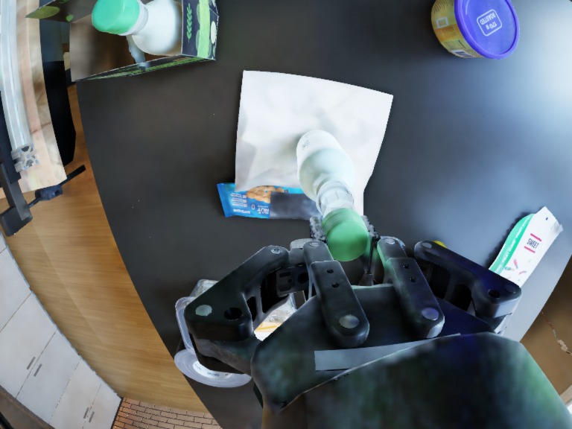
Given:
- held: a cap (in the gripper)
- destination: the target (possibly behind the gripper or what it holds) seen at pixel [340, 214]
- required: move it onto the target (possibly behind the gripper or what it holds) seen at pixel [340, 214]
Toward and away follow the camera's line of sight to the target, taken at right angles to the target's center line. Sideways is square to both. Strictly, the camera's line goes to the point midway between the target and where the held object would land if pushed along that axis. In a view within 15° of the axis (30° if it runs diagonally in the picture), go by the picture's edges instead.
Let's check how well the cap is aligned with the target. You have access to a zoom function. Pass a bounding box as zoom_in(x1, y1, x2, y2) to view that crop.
zoom_in(290, 160, 390, 260)
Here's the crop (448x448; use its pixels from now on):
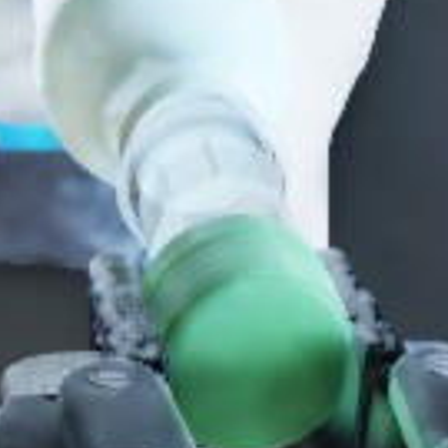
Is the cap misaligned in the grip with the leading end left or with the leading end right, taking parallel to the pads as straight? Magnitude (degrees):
0°
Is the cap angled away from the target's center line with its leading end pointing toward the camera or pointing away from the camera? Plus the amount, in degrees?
4° away
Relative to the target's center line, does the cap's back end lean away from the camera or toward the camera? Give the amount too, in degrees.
4° toward
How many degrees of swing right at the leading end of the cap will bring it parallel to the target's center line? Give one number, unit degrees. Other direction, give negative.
2
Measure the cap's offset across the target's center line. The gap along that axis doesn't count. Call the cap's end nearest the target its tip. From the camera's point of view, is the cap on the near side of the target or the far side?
The far side.
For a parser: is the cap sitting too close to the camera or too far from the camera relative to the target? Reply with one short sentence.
It is too far from the camera.
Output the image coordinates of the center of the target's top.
[225, 244]
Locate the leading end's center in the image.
[232, 304]
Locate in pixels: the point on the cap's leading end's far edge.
[257, 384]
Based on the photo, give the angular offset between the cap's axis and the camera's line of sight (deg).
29
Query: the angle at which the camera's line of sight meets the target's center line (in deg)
29
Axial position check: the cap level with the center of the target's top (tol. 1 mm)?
no
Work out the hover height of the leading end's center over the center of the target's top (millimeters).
6.2
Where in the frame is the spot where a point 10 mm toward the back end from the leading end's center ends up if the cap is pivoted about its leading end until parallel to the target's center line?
[245, 345]
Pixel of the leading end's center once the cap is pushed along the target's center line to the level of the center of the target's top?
[225, 281]
